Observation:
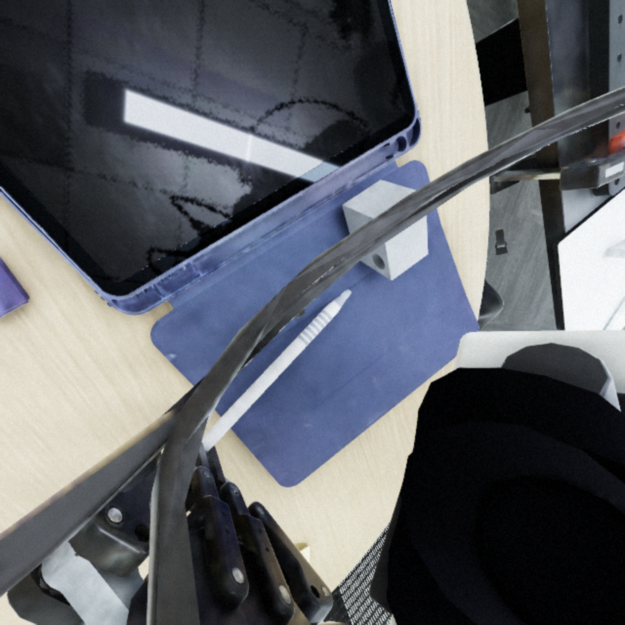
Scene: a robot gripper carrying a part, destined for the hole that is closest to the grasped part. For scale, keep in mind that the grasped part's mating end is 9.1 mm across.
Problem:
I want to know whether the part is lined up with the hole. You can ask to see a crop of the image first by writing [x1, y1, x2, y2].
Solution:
[320, 250, 420, 350]
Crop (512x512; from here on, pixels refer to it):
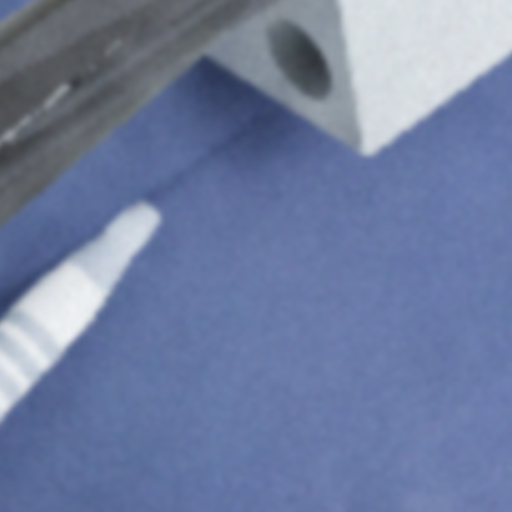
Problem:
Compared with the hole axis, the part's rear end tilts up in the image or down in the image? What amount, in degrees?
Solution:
11° down
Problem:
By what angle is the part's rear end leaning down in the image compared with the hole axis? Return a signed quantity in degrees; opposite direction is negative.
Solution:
+11
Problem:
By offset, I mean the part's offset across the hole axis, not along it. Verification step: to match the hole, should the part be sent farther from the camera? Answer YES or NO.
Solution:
NO
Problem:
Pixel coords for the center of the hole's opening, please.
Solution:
(298, 59)
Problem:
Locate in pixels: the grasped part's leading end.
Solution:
(152, 208)
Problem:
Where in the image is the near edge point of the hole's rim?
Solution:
(316, 45)
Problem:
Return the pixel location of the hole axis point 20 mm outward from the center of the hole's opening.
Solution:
(188, 137)
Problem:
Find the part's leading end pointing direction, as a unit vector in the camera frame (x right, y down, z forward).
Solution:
[0.68, -0.71, 0.18]
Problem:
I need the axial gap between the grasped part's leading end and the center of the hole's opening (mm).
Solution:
29
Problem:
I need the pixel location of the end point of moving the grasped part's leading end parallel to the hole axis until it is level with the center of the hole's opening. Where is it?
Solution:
(313, 93)
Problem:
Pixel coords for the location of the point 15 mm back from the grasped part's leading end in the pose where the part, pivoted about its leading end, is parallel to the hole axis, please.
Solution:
(67, 268)
